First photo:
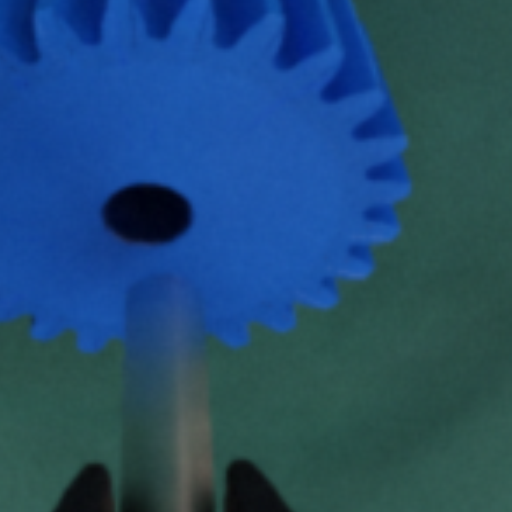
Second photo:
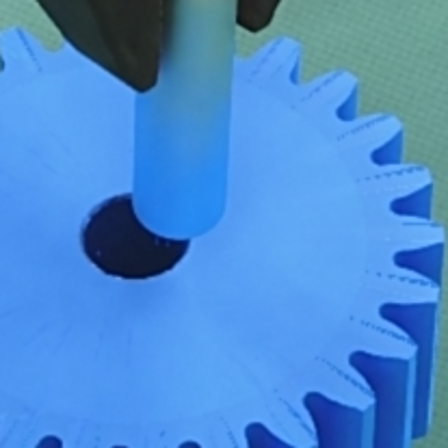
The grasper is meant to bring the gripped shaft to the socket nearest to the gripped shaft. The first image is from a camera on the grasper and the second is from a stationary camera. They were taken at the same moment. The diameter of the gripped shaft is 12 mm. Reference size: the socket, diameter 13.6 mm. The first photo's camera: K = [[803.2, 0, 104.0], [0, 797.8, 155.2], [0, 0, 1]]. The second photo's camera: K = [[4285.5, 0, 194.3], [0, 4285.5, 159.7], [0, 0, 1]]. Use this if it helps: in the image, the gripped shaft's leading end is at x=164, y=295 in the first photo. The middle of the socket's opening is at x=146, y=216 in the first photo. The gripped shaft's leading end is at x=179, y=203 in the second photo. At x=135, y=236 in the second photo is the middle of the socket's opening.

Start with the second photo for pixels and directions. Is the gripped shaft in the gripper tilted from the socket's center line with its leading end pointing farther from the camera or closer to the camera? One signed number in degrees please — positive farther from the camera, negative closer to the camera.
+3

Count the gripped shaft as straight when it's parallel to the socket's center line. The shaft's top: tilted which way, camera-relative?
Toward the camera.

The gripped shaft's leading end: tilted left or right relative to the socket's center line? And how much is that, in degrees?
1° left

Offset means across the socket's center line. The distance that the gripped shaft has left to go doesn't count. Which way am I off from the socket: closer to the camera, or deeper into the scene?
Closer to the camera.

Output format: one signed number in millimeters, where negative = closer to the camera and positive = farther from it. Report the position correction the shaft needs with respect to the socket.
4
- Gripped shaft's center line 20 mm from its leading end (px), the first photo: x=165, y=416
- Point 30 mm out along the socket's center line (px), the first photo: x=147, y=382
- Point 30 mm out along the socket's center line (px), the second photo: x=132, y=86
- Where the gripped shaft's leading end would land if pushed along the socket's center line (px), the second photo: x=179, y=256
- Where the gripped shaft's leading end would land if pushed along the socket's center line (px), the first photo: x=163, y=242

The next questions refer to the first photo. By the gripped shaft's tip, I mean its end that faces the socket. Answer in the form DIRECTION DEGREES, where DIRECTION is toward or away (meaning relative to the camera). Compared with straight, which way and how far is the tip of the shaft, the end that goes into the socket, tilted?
toward 3

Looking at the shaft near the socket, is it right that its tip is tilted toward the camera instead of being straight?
Yes
